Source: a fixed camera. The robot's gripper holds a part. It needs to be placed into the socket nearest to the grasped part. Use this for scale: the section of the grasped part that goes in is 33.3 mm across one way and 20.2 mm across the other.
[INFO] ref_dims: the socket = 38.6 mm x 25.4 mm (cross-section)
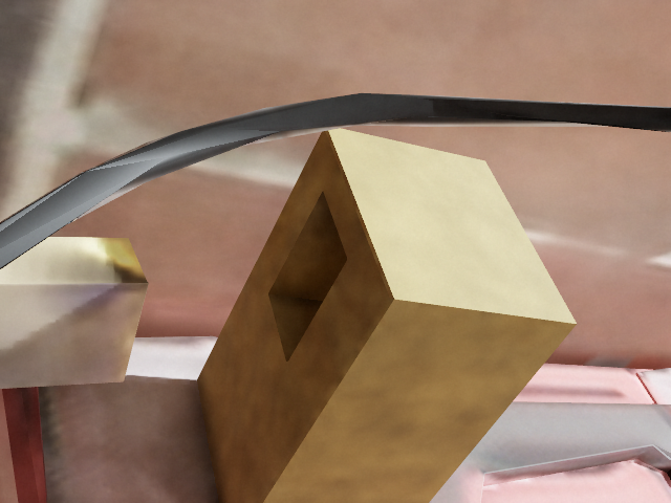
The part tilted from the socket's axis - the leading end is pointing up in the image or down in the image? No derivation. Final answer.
Up
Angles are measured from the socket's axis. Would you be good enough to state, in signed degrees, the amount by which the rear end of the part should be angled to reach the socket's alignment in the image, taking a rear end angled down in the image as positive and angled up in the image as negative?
-7.1°
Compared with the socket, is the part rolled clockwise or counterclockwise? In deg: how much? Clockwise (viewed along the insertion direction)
Counterclockwise, 9.5°
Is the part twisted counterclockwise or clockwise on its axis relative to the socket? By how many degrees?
Counterclockwise, 9.5°
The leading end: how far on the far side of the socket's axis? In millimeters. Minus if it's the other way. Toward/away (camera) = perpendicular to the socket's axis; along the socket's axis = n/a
+27.9
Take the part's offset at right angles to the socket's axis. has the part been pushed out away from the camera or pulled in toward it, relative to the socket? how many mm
pushed out away from the camera, 27.9 mm
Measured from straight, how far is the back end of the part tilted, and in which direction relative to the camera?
2.8°, toward the camera
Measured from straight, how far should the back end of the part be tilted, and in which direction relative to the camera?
2.8°, away from the camera
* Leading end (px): [127, 310]
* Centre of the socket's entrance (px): [304, 277]
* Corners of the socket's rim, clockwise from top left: [322, 190], [347, 259], [286, 363], [268, 293]
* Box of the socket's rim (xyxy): [268, 190, 347, 363]
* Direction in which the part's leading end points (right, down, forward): [0.87, 0.02, 0.50]
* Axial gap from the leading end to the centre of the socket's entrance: 37.4 mm
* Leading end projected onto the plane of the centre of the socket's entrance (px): [256, 325]
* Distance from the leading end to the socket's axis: 31.4 mm
